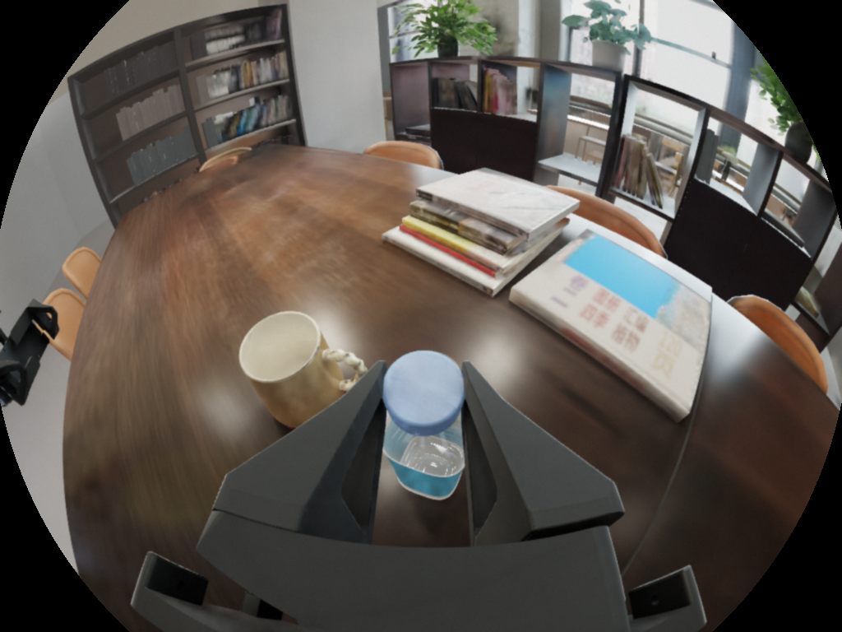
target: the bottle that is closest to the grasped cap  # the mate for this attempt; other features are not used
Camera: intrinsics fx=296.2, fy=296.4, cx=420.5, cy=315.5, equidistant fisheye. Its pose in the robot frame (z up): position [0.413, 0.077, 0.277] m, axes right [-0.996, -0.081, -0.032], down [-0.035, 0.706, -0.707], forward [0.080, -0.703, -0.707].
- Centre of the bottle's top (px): (430, 374)
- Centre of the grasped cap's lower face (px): (424, 399)
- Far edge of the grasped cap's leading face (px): (423, 365)
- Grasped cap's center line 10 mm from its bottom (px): (423, 391)
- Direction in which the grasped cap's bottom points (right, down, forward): [0.02, 0.56, 0.83]
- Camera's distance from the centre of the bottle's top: 13.1 cm
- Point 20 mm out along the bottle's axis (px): (430, 346)
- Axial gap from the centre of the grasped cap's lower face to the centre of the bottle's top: 2.9 mm
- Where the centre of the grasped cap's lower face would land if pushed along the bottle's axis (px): (424, 403)
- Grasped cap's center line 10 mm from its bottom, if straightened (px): (423, 387)
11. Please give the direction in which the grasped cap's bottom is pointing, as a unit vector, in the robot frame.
[0.03, -0.19, -0.98]
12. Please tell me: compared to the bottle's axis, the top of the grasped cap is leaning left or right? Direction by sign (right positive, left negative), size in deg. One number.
0
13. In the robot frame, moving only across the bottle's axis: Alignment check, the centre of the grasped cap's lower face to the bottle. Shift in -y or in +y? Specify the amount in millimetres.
14.5 mm -y
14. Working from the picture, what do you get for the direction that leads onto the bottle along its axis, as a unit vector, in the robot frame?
[0.00, 0.00, -1.00]
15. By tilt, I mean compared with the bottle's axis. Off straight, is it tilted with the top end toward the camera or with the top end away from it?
Top toward
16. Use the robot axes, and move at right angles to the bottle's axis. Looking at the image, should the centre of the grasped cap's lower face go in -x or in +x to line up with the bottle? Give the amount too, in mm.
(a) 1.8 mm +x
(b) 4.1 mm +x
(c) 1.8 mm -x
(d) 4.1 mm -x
c
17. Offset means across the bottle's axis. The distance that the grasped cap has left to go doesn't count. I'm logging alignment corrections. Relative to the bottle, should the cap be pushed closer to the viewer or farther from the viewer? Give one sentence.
It should be pushed farther from the viewer.
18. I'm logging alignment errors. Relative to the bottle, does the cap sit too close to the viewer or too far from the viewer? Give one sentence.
It sits too close to the viewer.
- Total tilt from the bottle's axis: 11°
